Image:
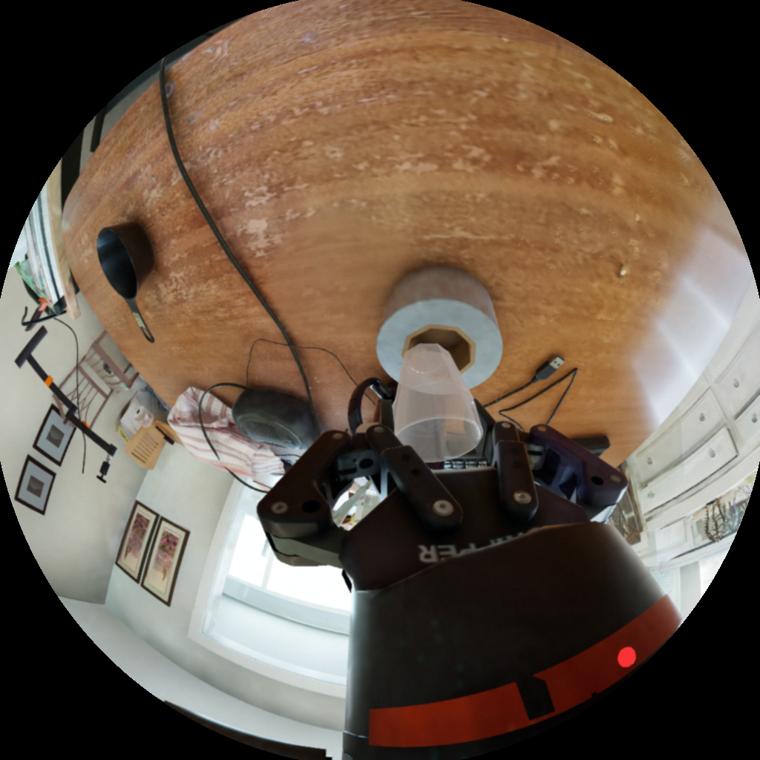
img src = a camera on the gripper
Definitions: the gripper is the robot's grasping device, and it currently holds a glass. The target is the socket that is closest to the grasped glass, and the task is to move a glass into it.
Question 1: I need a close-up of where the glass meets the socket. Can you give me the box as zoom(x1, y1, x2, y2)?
zoom(360, 290, 550, 480)
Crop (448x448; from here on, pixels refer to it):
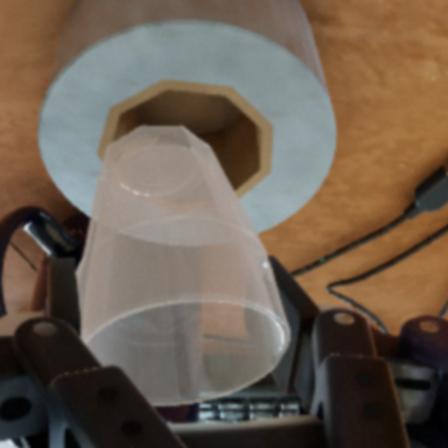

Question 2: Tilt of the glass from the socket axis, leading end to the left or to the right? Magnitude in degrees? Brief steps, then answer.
Leading end at (156, 166)
50 mm back along its center line: (176, 310)
If it were straight, that would be at (143, 311)
The difference has a component of 32.8 px to the right
At about 4.13 px/mm, that's 32.8 / 4.13 = 7.9 mm
Its rear end leans asin(7.9 / 50) = 9° that way, so its leading end points to the left
Final answer: 9° left

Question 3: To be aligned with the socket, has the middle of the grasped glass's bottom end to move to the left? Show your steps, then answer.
Leading end at (156, 166), socket at (186, 151)
Gap along the axis ≈ 8.7 mm
Pushed straight in, it lands at (157, 146)
Its miss has a component of 29.4 px to the left
Scale that way ≈ 3.29 px/mm
Offset = 29.4 / 3.29 = 8.9 mm
Final answer: No

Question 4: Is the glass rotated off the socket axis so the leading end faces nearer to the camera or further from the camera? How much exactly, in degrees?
0°

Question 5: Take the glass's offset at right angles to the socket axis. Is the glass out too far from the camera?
No

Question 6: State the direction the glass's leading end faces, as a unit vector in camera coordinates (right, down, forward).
[0.01, -0.74, 0.67]

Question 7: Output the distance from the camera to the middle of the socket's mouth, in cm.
19.3 cm

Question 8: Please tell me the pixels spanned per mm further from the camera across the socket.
2.4

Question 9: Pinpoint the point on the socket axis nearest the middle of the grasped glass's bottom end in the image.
(186, 171)
